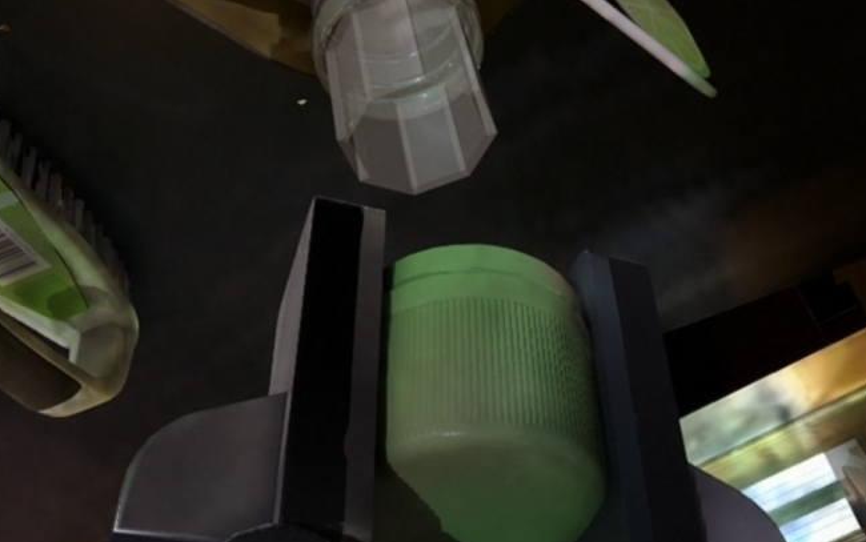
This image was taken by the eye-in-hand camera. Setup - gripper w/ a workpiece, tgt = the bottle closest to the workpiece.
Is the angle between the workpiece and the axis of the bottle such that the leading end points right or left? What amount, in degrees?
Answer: 8 degrees right

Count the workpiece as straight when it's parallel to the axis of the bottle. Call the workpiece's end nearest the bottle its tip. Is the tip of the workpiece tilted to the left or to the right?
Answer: The tip is tilted to the right.
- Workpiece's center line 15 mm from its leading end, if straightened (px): (492, 442)

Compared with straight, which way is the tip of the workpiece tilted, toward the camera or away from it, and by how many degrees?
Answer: Away from the camera, 3°
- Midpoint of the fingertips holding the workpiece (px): (459, 285)
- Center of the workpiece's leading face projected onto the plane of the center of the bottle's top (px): (422, 136)
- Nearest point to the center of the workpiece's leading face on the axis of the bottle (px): (460, 324)
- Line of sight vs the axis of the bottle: 41 degrees
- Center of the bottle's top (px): (418, 136)
